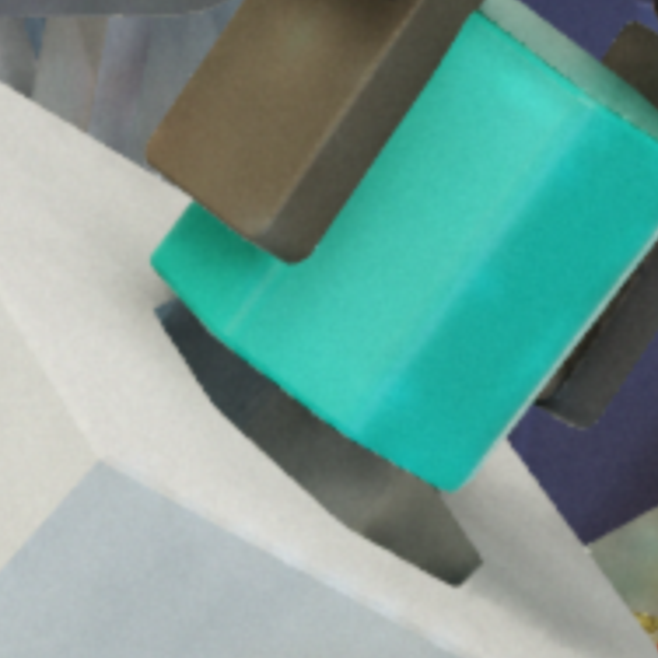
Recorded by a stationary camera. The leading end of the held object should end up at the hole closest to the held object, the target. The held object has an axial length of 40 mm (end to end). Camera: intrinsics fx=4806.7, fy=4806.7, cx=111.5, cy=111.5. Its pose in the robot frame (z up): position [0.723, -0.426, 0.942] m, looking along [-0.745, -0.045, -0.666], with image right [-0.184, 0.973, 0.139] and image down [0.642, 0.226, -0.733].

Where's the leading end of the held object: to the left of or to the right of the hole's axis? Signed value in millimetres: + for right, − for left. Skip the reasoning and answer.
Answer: -5.0
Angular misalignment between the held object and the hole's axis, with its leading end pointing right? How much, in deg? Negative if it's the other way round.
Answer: +5
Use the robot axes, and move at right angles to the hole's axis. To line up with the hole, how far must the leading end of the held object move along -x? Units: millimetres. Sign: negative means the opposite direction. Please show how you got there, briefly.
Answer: Move right ≈ 5.0 mm, along [0.34, 0.88, -0.34]
Move to the far side ≈ -1.0 mm, along [-0.83, 0.12, -0.54]
x: 5.0 × 0.34 + -1.0 × -0.83 = 2.5 mm
Answer: -2.5
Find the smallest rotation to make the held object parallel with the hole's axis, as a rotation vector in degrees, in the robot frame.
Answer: [-3, 4, -4]
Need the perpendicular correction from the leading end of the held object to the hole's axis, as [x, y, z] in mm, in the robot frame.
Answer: [2.6, 4.2, -1.1]
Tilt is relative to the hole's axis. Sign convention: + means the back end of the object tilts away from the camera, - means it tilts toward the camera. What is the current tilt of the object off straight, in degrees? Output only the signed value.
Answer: +4
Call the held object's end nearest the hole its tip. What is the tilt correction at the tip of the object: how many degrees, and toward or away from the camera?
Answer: 4° away from the camera
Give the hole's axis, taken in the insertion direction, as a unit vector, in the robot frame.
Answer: [0.44, -0.47, -0.77]
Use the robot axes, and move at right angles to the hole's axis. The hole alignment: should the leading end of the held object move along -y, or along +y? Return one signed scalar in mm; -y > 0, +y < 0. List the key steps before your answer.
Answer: Move right ≈ 5.0 mm, along [0.34, 0.88, -0.34]
Move to the far side ≈ -1.0 mm, along [-0.83, 0.12, -0.54]
y: 5.0 × 0.88 + -1.0 × 0.12 = 4.3 mm
Answer: -4.3
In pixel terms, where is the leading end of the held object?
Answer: [309, 373]
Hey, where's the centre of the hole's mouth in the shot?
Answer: [320, 437]
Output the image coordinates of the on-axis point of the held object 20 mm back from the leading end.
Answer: [431, 210]
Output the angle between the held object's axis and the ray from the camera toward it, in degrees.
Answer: 81
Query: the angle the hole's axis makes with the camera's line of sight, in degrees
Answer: 77
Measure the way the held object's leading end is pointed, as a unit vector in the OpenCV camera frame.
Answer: [-0.59, 0.80, 0.13]
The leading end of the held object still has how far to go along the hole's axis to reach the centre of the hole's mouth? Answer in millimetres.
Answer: 3.8 mm
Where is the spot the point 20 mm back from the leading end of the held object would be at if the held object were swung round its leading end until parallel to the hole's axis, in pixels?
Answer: [443, 222]
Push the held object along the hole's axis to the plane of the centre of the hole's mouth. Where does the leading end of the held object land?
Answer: [283, 401]
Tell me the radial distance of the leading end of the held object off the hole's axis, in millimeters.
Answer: 5.1
